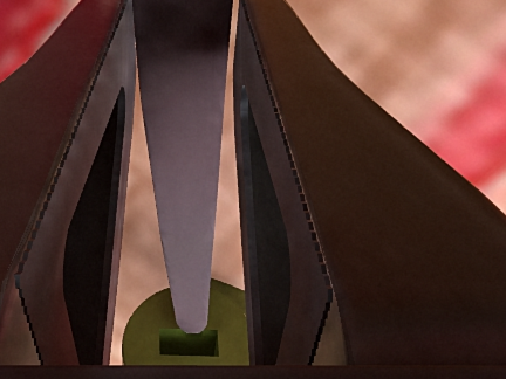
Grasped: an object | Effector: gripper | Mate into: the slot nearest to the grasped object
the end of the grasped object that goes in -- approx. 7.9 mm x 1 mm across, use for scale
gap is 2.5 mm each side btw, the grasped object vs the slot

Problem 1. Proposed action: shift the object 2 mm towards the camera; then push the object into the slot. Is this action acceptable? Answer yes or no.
No. Swing the object's rear end 4° right and 8° towards the camera, pivoting on its leading end. Then make that move, and slide it straight in.
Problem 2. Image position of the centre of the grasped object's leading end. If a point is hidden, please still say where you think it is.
(191, 332)
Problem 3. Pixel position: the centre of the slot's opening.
(188, 342)
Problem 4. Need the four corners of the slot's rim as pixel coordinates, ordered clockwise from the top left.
(159, 328), (218, 330), (218, 356), (157, 354)
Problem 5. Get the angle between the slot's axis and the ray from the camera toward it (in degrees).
29
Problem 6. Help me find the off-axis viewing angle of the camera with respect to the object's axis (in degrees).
37
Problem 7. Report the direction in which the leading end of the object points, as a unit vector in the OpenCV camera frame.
[-0.02, 0.84, 0.54]
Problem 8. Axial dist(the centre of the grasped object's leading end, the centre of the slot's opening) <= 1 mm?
yes
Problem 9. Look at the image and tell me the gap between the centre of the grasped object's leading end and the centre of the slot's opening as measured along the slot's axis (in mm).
1
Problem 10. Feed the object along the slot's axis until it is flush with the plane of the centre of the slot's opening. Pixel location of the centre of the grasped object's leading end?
(191, 334)
